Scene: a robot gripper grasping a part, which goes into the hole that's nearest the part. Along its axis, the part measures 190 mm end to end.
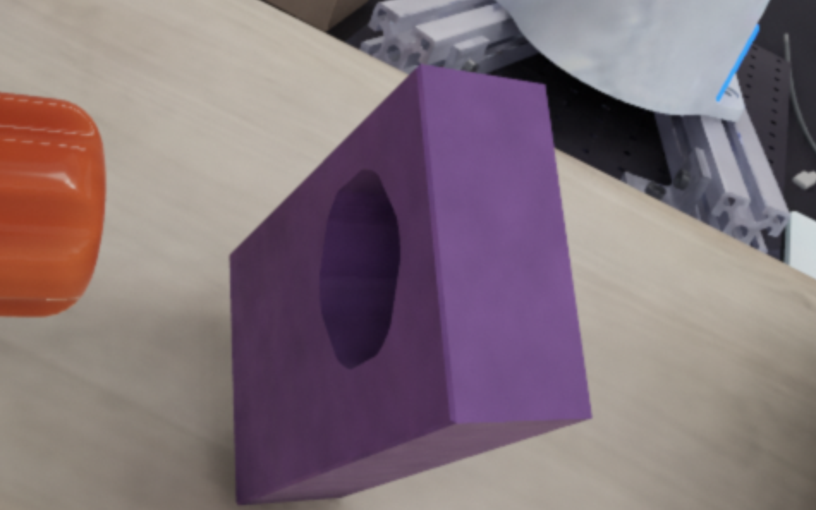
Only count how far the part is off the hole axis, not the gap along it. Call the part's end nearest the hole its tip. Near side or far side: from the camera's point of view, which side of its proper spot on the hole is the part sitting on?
Near side
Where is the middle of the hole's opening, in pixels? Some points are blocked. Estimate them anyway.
(356, 268)
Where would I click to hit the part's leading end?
(90, 210)
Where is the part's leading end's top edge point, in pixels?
(98, 116)
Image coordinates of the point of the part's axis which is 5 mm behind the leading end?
(51, 207)
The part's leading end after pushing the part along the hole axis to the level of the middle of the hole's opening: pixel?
(374, 230)
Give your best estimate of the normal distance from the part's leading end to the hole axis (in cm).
0.86 cm
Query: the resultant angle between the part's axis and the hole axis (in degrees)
1°
